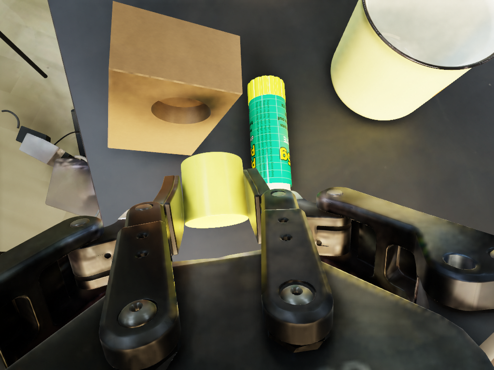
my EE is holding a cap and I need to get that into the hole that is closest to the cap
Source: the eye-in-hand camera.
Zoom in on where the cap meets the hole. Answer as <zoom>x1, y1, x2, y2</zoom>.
<zoom>80, 0, 340, 260</zoom>
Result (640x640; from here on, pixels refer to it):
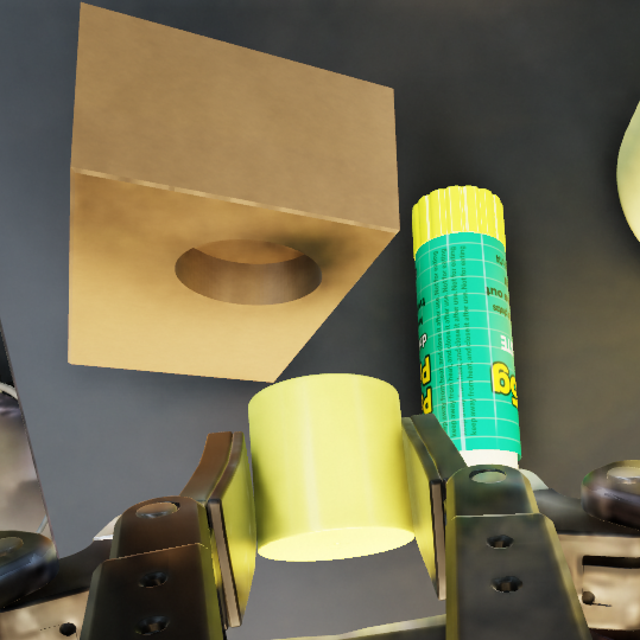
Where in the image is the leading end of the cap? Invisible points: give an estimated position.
(324, 403)
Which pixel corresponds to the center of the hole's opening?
(249, 275)
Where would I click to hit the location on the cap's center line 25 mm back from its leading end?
(335, 524)
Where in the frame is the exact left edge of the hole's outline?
(175, 273)
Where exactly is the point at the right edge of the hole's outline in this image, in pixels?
(322, 277)
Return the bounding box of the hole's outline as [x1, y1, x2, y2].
[175, 239, 322, 305]
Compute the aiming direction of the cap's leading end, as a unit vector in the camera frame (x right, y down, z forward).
[-0.12, -0.95, 0.29]
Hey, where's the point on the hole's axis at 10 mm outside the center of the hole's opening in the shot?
(249, 316)
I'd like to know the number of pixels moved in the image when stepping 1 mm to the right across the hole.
4.5
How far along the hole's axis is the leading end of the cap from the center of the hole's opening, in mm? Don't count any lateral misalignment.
36 mm
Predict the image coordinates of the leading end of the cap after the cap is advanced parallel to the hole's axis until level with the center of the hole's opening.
(321, 243)
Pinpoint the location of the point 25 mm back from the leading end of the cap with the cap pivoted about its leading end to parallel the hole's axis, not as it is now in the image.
(326, 527)
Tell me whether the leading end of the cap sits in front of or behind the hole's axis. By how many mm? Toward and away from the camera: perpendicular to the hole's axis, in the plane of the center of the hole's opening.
In front, 16 mm
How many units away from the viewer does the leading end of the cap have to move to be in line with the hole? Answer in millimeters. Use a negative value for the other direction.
16
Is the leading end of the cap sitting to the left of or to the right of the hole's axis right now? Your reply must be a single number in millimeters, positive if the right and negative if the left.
16
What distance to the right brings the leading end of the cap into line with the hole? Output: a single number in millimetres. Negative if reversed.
-16
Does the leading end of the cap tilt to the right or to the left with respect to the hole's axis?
Left
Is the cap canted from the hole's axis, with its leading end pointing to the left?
Yes
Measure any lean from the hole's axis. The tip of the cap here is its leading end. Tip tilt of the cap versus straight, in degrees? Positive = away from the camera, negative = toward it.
+5°
